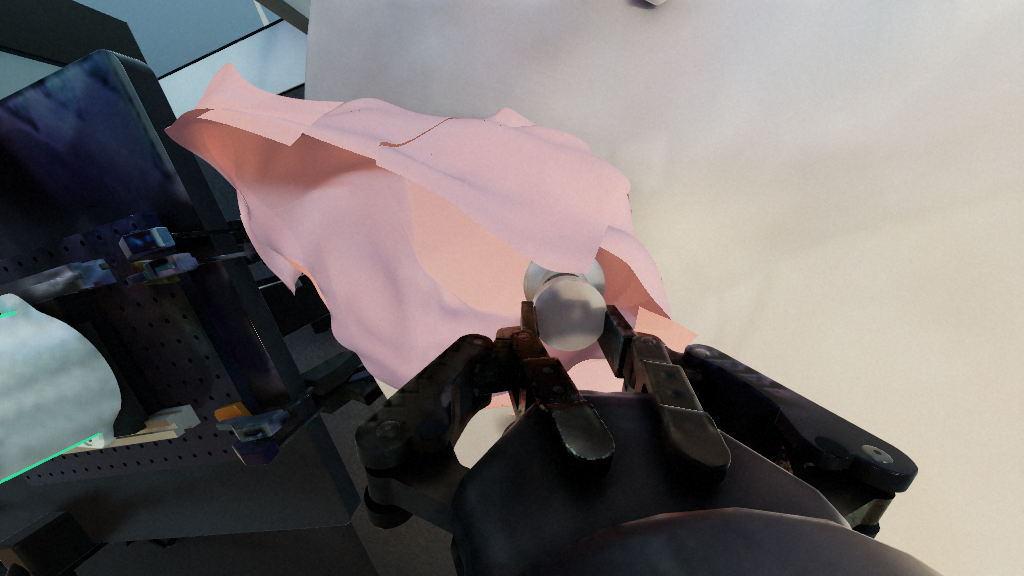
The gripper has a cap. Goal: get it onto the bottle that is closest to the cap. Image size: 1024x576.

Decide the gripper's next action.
Tilt the cap's back end 5° left, pivoting on its leading end. Move the cap 0.003 m toward the camera. Then push it straight on.

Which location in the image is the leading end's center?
(566,309)

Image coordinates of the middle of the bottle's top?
(564,297)

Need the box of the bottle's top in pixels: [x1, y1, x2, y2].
[539, 272, 590, 321]

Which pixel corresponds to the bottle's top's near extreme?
(561,272)

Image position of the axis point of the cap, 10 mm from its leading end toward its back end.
(569,315)

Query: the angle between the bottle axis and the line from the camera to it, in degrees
17°

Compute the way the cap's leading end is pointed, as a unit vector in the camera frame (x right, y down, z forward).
[0.05, -0.22, 0.97]

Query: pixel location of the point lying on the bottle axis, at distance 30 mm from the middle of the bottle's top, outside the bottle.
(566,314)

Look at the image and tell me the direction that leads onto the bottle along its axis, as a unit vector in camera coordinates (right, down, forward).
[0.13, -0.27, 0.96]

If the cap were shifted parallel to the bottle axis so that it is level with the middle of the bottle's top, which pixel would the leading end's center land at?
(565,301)

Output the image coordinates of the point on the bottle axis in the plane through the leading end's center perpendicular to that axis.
(565,305)
